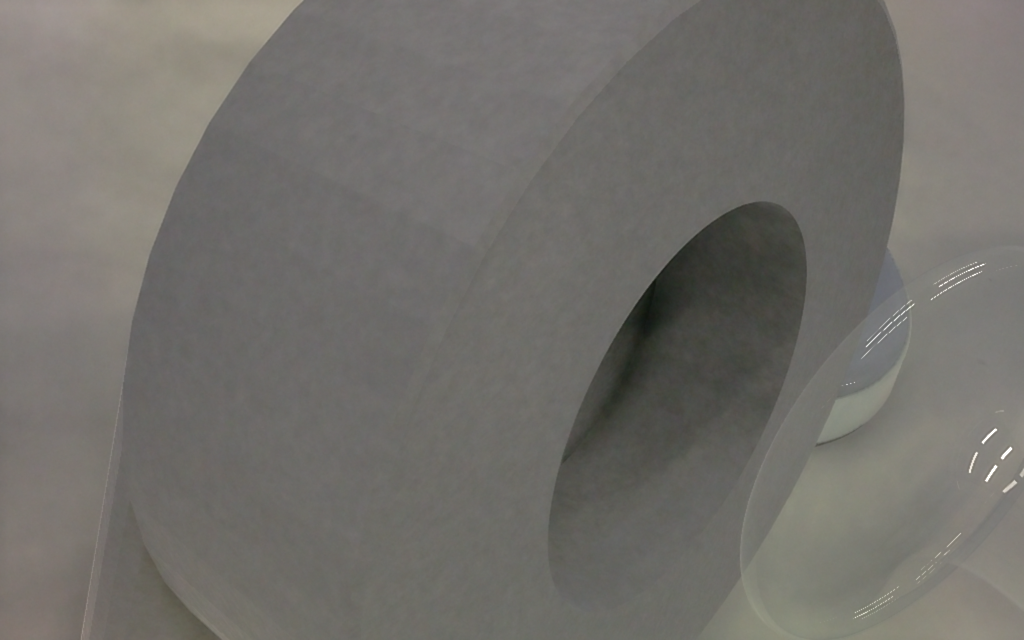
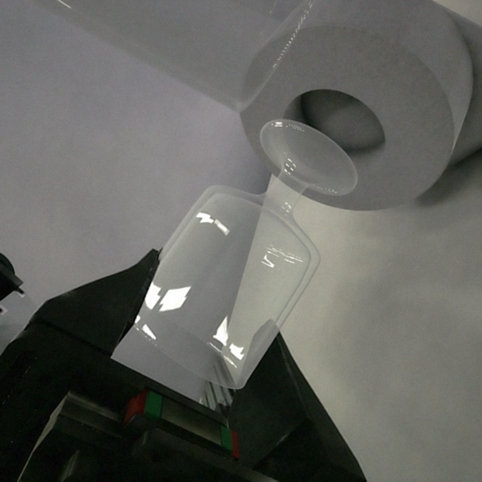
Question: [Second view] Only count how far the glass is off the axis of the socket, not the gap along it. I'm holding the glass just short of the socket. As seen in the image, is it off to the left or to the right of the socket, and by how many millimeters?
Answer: To the left, 4.6 mm
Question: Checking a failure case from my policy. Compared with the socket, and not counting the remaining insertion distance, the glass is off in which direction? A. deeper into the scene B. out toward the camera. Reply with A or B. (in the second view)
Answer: B
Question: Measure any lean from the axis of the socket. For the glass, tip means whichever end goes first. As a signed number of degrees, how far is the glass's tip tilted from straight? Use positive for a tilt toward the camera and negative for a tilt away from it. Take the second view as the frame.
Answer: +17°
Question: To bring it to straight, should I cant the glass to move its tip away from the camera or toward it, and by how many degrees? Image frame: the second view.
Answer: Tip away from the camera, 17°
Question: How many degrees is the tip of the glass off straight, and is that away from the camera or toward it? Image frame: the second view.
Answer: 17°, toward the camera
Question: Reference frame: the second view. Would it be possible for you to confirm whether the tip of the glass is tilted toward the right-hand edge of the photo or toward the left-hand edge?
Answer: It is tilted toward the right-hand edge.
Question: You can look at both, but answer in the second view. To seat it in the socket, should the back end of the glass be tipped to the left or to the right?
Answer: right
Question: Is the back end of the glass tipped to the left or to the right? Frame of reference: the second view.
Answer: left
